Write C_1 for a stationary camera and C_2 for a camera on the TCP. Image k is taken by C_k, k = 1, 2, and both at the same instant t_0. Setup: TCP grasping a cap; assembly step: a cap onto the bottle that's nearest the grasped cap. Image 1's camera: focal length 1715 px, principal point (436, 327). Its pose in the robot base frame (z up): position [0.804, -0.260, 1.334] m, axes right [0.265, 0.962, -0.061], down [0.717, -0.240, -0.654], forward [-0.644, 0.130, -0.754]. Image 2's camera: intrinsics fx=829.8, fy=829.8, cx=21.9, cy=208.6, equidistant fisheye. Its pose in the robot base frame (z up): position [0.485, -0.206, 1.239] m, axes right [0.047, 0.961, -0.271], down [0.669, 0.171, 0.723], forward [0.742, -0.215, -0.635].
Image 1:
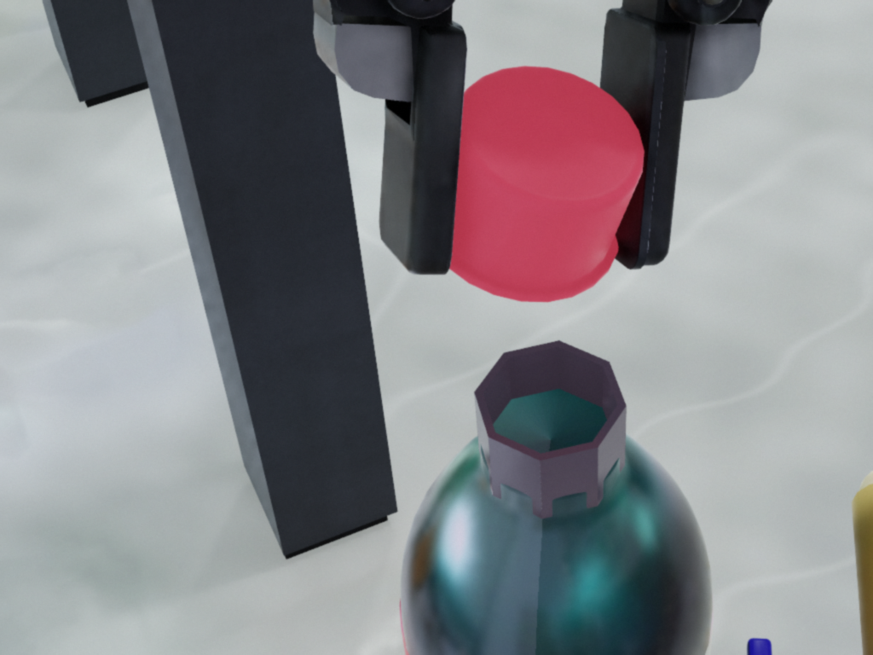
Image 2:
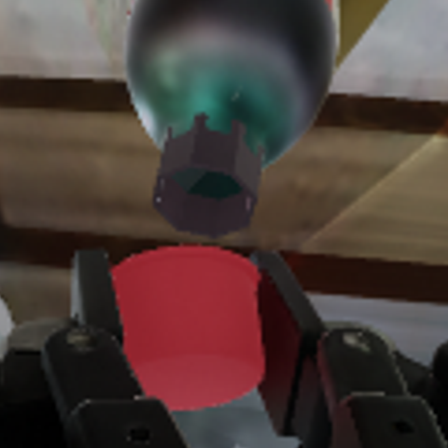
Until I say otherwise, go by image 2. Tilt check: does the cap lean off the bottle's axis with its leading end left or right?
left
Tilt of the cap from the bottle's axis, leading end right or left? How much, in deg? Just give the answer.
left, 13.7°
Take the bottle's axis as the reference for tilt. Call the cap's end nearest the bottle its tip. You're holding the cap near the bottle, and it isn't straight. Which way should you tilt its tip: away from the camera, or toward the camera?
away
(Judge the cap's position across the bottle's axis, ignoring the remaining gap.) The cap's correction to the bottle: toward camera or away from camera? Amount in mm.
Away from camera, 10.0 mm.
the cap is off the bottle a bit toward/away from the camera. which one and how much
toward, 10.0 mm
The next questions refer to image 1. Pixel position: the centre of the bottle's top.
(549, 398)
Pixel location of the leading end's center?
(518, 222)
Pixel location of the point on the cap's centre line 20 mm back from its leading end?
(549, 136)
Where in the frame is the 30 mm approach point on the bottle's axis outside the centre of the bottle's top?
(546, 279)
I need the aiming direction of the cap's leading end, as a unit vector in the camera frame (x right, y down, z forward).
[-0.20, 0.60, 0.78]
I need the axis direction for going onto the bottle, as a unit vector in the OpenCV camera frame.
[0.06, 0.65, 0.75]
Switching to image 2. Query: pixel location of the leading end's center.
(179, 288)
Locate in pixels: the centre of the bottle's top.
(203, 202)
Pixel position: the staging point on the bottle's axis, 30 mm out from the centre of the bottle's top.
(184, 303)
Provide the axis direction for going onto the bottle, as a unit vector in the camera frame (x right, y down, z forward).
[0.27, -0.72, 0.64]
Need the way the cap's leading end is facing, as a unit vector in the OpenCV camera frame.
[0.03, -0.82, 0.57]
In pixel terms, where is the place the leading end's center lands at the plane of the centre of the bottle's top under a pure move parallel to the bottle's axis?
(201, 171)
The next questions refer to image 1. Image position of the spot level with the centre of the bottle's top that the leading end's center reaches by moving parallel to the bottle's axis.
(523, 357)
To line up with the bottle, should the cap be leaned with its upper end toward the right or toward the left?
Its upper end should be leaned toward the left.
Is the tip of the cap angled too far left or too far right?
Too far left
